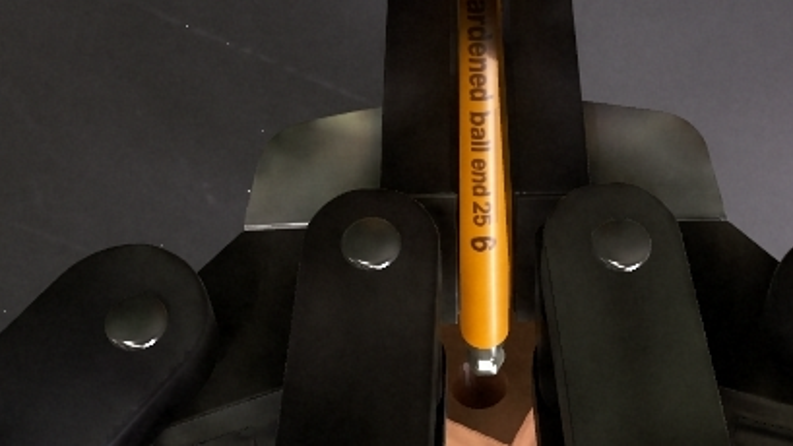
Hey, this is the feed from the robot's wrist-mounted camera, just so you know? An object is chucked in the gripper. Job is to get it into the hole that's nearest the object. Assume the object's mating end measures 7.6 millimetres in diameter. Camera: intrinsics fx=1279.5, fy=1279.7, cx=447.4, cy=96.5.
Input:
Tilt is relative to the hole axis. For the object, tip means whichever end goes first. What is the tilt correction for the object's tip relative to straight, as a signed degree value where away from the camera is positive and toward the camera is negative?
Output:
-8°
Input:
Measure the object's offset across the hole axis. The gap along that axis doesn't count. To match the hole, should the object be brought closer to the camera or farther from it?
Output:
Farther
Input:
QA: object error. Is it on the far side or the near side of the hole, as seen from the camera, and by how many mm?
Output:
Near side, 7.7 mm
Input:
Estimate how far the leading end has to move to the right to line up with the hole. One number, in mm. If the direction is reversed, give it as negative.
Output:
-1.3
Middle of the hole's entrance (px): (478, 384)
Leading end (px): (485, 362)
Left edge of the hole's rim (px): (449, 385)
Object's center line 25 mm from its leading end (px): (484, 284)
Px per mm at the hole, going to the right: 5.6
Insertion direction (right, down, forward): [0.04, 0.74, 0.68]
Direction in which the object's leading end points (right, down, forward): [0.03, 0.63, 0.78]
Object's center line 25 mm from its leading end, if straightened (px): (481, 264)
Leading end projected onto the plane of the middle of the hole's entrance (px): (487, 421)
